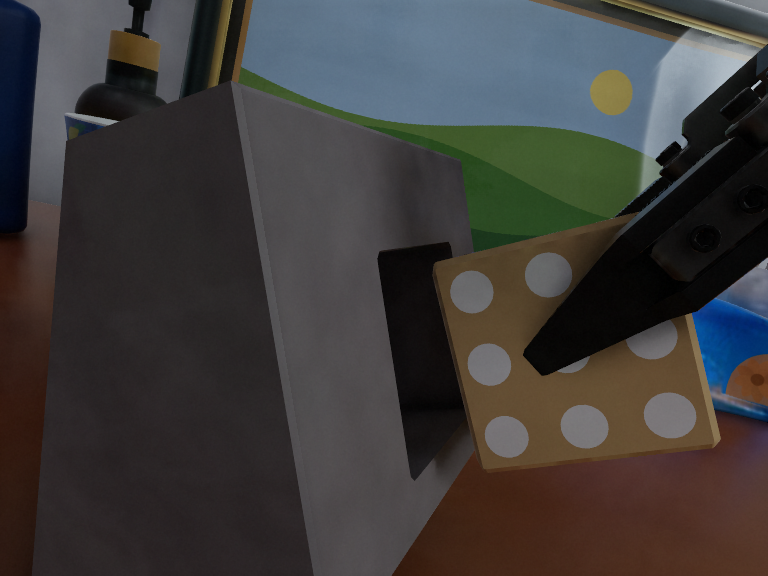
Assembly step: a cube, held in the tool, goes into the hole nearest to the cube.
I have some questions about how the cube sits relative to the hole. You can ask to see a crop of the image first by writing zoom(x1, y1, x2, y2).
zoom(190, 136, 630, 576)
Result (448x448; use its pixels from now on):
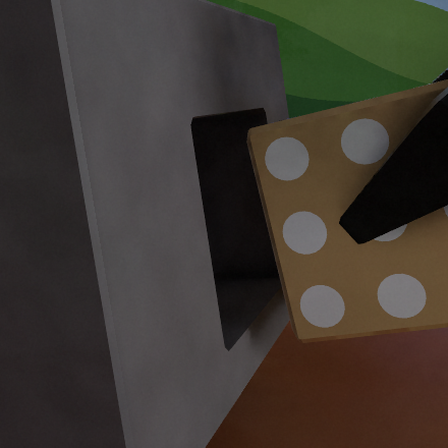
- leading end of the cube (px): (283, 216)
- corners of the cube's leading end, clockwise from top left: (241, 131), (276, 122), (313, 277), (293, 346)
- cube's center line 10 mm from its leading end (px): (318, 209)
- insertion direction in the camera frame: [-0.89, 0.11, 0.43]
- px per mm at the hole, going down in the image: 3.8
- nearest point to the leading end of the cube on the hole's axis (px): (268, 210)
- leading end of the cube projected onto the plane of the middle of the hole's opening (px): (265, 217)

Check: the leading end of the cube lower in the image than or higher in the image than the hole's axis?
lower

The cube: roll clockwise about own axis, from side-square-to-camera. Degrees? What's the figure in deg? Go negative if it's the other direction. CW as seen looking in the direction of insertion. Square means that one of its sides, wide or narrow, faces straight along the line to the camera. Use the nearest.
-9.8

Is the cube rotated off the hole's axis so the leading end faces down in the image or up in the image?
down

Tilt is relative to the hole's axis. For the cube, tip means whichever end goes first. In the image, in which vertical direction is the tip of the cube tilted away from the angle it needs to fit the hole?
Down

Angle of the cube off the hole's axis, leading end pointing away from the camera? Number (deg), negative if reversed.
-6.5

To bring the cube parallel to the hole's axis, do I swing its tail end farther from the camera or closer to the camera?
closer

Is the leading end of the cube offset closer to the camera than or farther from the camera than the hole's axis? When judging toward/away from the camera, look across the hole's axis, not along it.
farther

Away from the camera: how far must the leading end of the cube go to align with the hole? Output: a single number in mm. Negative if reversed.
-13
